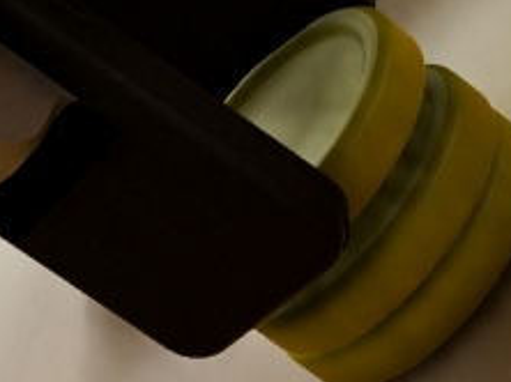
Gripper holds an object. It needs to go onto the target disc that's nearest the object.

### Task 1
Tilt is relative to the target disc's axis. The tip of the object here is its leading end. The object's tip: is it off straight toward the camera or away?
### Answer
Away, by 5°.
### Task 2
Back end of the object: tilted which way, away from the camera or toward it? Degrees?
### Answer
Toward the camera, 5°
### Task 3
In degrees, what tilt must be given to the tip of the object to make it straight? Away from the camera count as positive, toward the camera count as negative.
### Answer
-5°
